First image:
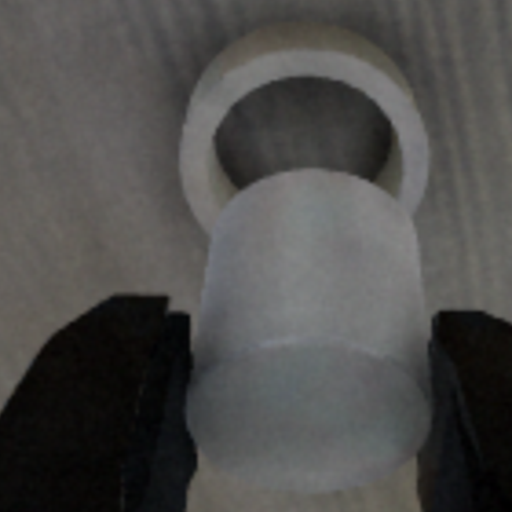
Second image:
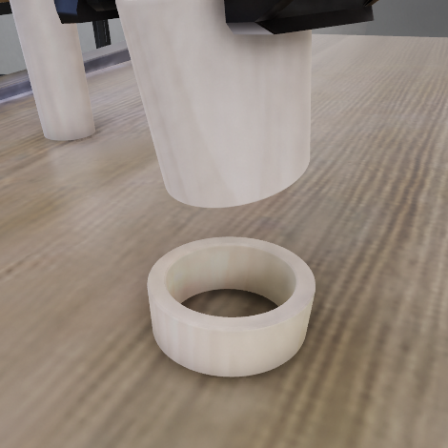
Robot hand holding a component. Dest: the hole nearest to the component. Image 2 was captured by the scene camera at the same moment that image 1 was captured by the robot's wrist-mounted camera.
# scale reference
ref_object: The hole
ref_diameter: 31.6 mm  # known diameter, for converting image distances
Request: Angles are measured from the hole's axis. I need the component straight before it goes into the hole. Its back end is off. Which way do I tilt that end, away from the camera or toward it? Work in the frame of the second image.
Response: Away from the camera.
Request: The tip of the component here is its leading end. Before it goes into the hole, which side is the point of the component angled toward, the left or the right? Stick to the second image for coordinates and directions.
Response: It's angled toward the right.
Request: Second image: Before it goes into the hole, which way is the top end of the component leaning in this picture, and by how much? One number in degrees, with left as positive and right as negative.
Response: 10°
